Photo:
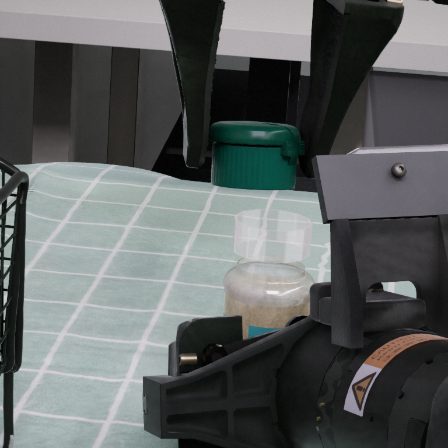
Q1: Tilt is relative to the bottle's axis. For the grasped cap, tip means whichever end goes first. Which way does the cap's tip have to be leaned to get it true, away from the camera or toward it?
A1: Away

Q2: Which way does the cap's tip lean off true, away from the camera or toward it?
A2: Toward

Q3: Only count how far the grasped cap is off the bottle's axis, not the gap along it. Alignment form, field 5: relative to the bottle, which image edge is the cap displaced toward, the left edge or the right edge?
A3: Left edge

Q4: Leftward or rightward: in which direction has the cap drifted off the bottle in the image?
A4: Leftward
